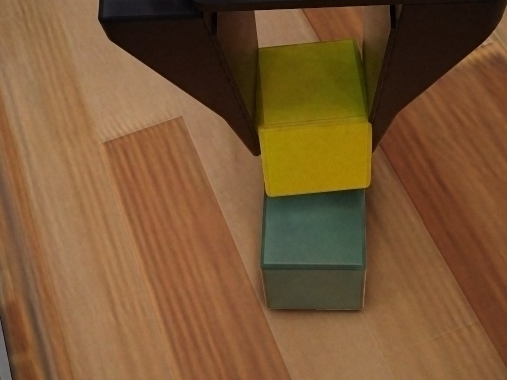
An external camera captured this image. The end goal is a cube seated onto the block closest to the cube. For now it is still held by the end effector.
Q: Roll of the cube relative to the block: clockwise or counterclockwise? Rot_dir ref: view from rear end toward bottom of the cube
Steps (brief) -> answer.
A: Across its bottom, its midline runs from (263, 157) to (363, 147)
Matched to the block, that would run from (263, 153) to (364, 152)
So it's rolled about 6° counterclockwise
Final answer: Counterclockwise
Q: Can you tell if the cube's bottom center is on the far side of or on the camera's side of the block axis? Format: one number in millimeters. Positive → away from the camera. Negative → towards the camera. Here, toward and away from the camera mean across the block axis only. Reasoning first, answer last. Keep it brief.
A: Bottom at (313, 152), block at (314, 177)
Gap along the axis ≈ 14.8 mm
Pushed straight on, it lands at (314, 181)
Its miss has a component of 4.3 px towards the camera
Scale that way ≈ 2.77 px/mm
Offset = 4.3 / 2.77 = 1.6 mm
Final answer: -1.6
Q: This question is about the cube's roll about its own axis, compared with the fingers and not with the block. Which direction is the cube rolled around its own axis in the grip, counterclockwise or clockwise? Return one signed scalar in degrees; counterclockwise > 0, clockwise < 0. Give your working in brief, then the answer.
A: Across its bottom, its midline runs from (263, 157) to (363, 147)
Square in the fingers, that would run from (263, 153) to (363, 151)
So it's rolled about 5° counterclockwise
Final answer: +5
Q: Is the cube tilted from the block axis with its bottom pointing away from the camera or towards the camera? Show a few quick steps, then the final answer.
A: If it were straight, the cube would be seen about 36° from end-on
It's seen about 40° from end-on
Its rear end leans 40 - 36 = 4° away from the camera, so its bottom points towards the camera
Final answer: Towards
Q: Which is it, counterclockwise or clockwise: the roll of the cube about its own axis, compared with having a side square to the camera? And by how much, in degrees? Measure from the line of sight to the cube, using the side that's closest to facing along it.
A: Counterclockwise, 4°
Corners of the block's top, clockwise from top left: (267, 98), (362, 97), (367, 267), (258, 266)
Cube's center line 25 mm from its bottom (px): (310, 91)
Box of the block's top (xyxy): [258, 97, 367, 267]
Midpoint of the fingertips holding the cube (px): (310, 133)
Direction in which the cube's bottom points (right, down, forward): [0.09, 0.60, 0.79]
